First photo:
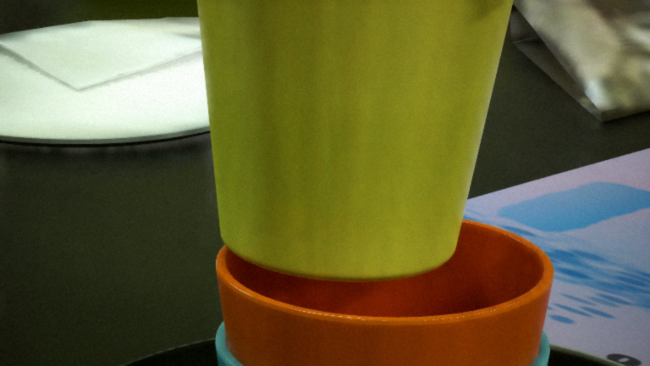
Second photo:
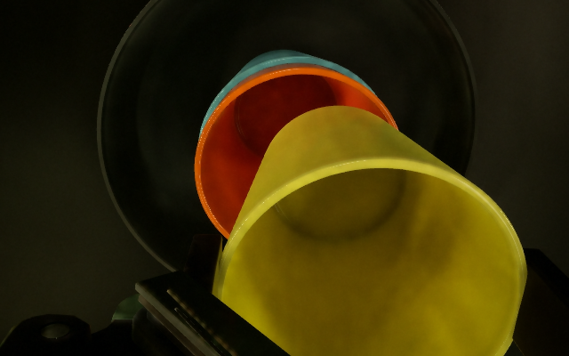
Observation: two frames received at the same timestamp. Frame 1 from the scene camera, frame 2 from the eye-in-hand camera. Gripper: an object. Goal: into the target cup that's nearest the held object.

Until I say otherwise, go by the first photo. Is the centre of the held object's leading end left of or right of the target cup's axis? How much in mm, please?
11 mm left
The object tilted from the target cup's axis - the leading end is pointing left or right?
left
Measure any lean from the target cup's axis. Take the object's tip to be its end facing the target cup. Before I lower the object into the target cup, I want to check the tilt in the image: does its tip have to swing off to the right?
Yes
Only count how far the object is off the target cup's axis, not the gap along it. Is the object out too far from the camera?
Yes
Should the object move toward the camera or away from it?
toward
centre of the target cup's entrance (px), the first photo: (385, 261)
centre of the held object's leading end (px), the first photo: (337, 245)
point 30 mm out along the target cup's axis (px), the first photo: (388, 136)
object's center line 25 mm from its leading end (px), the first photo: (344, 142)
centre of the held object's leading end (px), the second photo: (334, 176)
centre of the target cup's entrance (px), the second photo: (300, 172)
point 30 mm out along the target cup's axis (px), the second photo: (309, 205)
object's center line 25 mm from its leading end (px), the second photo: (342, 205)
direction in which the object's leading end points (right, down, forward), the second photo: [-0.03, -0.39, 0.92]
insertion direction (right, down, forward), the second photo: [-0.07, -0.37, 0.93]
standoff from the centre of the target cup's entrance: 2 mm
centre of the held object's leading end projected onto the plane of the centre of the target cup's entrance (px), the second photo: (334, 174)
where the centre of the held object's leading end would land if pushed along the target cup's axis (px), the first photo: (337, 251)
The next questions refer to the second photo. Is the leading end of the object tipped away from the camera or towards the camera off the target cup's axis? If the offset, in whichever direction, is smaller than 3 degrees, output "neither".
neither
